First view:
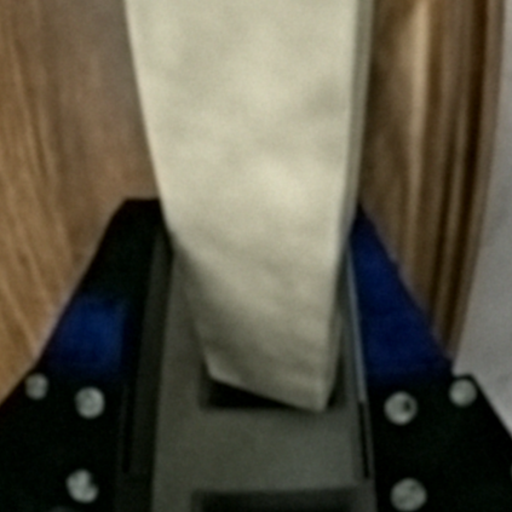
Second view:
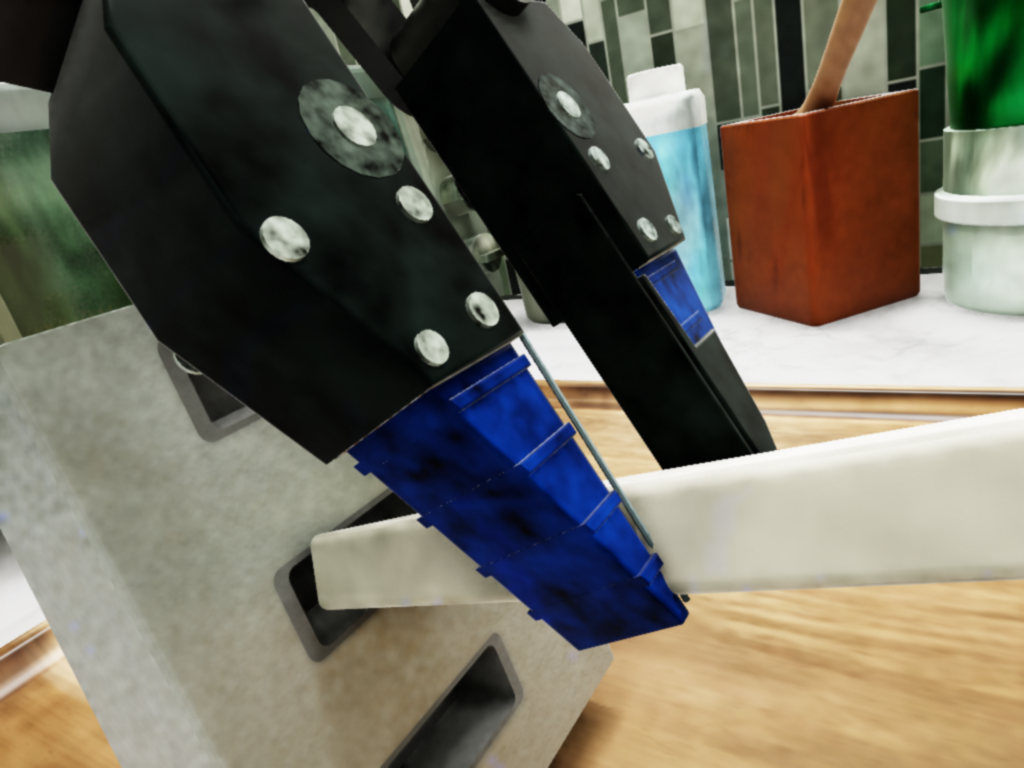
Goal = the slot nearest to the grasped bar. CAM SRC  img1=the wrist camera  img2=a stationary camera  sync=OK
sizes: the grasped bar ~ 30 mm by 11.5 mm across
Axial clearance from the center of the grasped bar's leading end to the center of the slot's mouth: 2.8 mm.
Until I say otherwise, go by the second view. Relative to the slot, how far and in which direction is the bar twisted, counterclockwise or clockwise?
It's twisted 22° clockwise.

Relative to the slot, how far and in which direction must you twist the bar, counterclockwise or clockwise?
Twist it 22° counterclockwise.

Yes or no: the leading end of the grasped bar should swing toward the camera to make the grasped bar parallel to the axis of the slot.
Yes

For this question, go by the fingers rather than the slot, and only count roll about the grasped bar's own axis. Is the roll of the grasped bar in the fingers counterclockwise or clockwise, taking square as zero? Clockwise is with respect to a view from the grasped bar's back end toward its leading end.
Clockwise

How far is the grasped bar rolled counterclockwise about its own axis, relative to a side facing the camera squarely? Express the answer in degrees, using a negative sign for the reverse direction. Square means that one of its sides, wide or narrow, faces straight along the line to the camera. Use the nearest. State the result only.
6

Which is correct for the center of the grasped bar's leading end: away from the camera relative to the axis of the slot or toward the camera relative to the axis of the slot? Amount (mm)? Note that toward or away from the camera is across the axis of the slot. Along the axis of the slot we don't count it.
0.0 mm

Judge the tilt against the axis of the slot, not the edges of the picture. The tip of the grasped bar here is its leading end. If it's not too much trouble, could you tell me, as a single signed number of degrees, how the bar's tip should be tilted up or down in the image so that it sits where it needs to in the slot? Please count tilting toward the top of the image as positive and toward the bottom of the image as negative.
+3°
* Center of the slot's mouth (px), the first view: [272, 384]
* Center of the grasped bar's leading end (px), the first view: [272, 378]
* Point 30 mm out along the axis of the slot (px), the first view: [264, 317]
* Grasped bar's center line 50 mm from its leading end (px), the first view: [260, 254]
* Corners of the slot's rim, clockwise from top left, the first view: [211, 362], [333, 359], [338, 404], [207, 407]
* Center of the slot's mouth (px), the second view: [375, 553]
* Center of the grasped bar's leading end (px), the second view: [386, 554]
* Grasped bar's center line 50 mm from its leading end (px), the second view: [637, 524]
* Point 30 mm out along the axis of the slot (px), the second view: [509, 549]
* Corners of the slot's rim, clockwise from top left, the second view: [285, 572], [419, 472], [447, 537], [323, 651]
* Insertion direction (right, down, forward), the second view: [-0.77, 0.17, 0.61]
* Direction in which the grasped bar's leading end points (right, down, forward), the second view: [-0.74, 0.23, 0.63]
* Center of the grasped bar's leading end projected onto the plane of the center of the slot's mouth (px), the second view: [375, 554]
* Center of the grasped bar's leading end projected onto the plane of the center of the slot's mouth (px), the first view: [272, 383]
